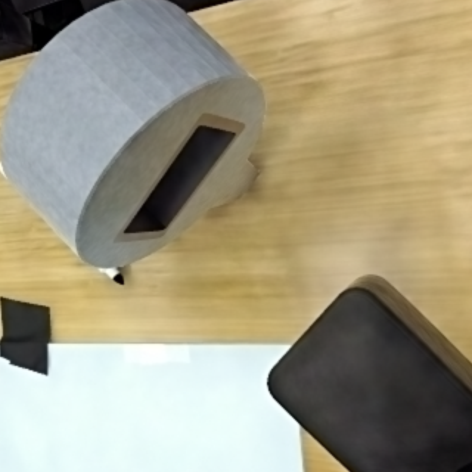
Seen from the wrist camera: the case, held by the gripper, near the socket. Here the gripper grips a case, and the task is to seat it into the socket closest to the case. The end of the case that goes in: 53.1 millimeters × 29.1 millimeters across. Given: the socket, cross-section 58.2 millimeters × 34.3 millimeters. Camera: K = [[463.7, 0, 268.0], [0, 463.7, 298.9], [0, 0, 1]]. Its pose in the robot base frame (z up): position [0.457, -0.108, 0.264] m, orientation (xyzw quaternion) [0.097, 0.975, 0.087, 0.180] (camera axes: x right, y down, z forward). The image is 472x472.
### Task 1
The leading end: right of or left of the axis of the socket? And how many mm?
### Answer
1.2 mm left
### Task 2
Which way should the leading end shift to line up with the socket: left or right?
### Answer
Right
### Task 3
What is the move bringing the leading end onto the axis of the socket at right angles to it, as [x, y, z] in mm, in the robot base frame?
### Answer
[6.8, 4.6, -25.6]
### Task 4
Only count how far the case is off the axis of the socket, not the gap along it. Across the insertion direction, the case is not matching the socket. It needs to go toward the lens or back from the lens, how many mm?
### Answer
Back from the lens, 26.8 mm.
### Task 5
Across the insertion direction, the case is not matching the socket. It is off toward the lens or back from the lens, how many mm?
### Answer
Toward the lens, 26.8 mm.
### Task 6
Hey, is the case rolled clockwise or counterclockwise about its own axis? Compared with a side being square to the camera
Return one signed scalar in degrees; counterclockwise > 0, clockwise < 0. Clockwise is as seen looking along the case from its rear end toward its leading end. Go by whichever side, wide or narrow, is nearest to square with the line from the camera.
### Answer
21
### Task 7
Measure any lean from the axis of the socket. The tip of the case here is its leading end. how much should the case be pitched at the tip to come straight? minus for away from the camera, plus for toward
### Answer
+4°
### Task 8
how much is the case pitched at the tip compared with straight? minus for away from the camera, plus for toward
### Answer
-4°
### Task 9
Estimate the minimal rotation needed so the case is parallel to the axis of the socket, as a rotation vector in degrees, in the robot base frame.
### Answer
[-2, -2, -3]
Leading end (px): (313, 321)
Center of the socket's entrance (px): (180, 183)
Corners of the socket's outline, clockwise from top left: (200, 122), (237, 133), (165, 230), (121, 235)
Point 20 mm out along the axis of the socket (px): (212, 215)
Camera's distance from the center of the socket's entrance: 20.9 cm
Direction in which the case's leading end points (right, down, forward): [-0.71, -0.69, 0.16]
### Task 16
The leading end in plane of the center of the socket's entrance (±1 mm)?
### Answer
No
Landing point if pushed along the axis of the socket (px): (157, 164)
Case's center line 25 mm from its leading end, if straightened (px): (363, 372)
